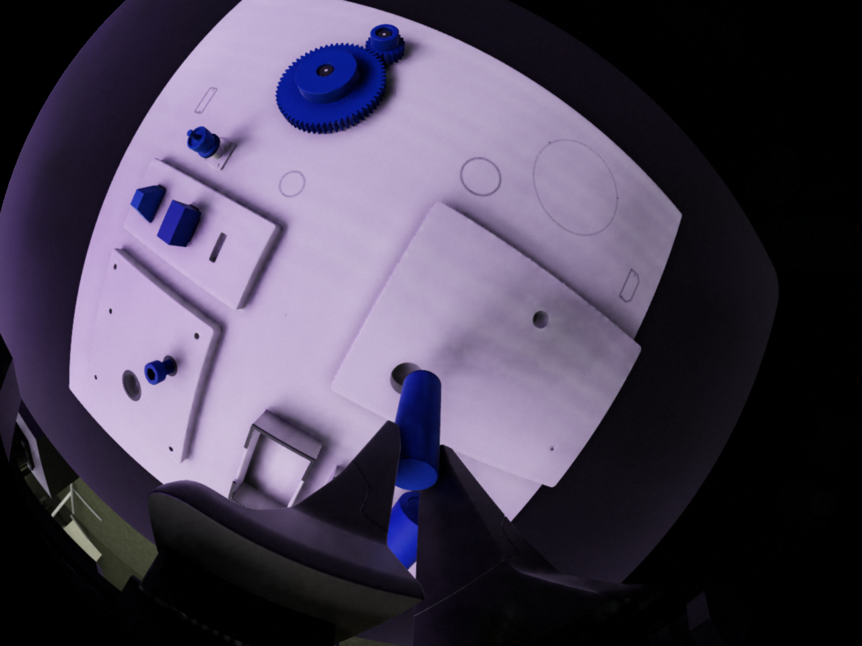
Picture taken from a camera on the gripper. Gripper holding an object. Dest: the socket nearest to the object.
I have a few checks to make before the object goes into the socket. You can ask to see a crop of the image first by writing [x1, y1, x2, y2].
[330, 330, 510, 510]
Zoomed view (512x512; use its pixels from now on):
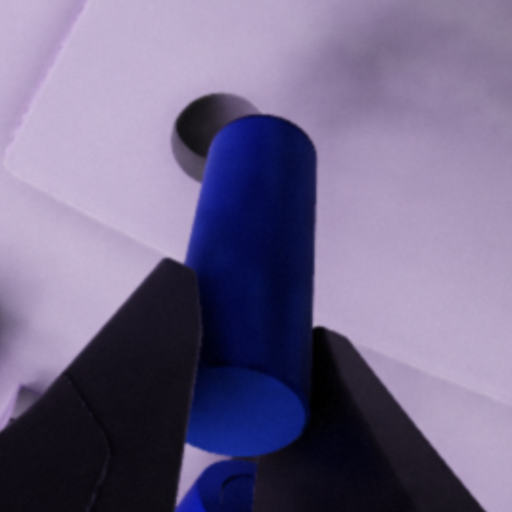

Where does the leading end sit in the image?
x=262, y=158

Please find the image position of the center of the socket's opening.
x=221, y=140

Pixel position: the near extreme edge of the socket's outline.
x=214, y=93

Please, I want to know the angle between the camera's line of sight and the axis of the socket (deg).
18

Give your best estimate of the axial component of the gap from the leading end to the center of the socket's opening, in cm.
1.86

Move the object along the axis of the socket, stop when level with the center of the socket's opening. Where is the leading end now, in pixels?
x=255, y=122

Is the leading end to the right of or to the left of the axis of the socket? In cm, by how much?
0.61 cm right

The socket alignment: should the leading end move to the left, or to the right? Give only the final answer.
Left

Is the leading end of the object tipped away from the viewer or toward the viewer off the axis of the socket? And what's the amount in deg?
13° toward

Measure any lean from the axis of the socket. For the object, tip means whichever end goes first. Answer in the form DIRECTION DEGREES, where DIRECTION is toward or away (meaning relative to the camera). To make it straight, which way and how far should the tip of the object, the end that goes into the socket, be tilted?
away 13

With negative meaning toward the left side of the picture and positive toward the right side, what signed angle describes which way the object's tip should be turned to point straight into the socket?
-10°

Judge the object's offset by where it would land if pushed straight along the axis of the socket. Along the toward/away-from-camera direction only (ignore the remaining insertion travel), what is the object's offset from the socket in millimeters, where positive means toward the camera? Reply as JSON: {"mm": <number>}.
{"mm": 2.5}

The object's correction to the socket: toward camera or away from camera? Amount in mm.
Away from camera, 2.5 mm.
